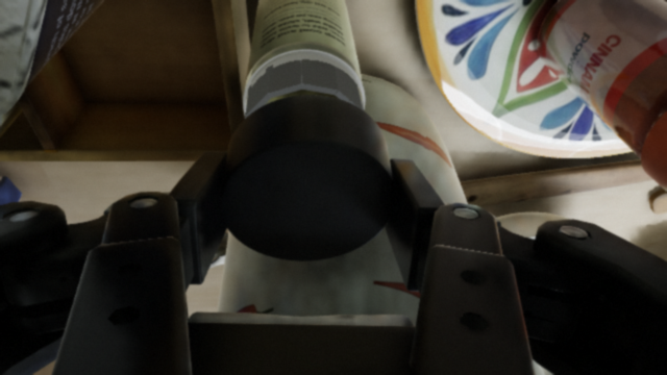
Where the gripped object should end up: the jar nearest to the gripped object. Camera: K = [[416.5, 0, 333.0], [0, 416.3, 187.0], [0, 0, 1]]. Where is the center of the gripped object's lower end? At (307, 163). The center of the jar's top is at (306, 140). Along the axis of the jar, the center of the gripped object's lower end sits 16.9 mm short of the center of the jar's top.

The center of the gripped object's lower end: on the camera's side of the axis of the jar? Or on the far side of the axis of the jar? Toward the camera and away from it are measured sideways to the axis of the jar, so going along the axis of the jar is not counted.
camera's side

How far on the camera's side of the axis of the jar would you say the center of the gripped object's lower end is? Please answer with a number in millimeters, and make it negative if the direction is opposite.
4

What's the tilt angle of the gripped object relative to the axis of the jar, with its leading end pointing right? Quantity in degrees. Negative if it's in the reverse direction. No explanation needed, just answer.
0

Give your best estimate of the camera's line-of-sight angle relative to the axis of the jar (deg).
38°

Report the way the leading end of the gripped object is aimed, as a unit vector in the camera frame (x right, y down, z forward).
[-0.06, -0.70, 0.71]

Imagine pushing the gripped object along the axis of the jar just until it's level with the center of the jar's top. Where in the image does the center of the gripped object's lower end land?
(306, 130)

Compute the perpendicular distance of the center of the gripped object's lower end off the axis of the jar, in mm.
4 mm
